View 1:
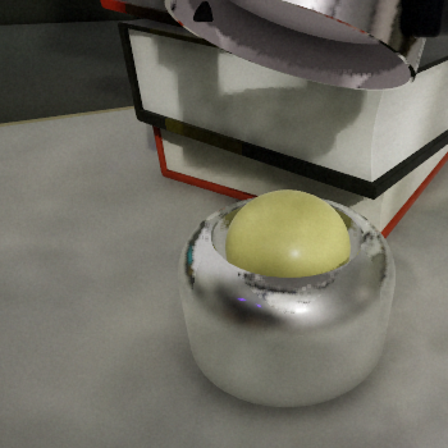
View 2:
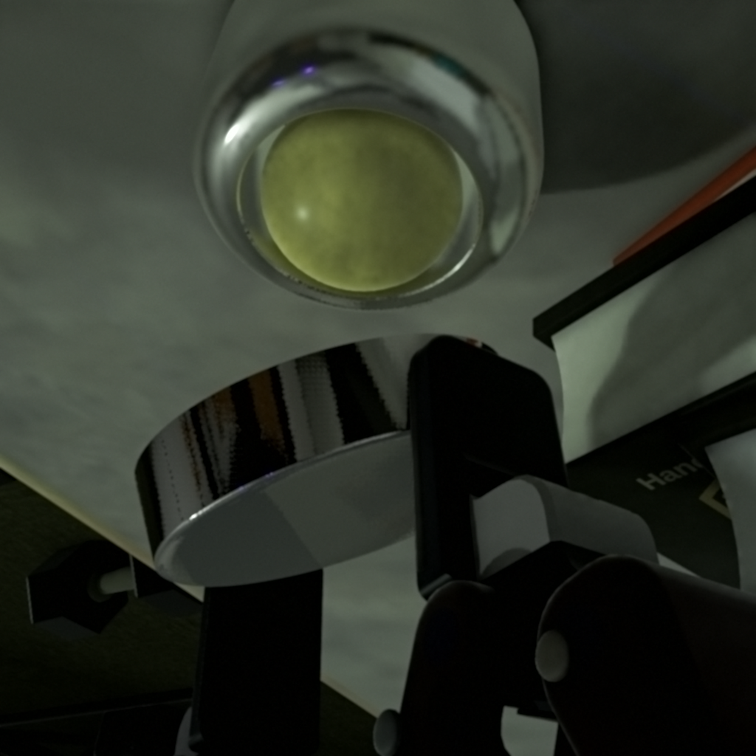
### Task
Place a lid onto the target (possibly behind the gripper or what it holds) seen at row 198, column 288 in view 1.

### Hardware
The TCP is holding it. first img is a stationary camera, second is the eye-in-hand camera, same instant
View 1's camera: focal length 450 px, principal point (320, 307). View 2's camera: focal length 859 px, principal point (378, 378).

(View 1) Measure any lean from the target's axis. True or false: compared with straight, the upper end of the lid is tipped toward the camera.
False

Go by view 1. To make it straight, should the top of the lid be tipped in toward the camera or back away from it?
It should be tipped 24 degrees in toward the camera.

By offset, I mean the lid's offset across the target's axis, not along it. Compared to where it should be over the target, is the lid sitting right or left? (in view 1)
right

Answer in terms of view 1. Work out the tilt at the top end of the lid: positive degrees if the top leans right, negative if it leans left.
+13°

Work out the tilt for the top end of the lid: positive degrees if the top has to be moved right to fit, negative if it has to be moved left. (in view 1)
-13°

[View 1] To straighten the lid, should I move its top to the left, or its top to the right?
Top to the left
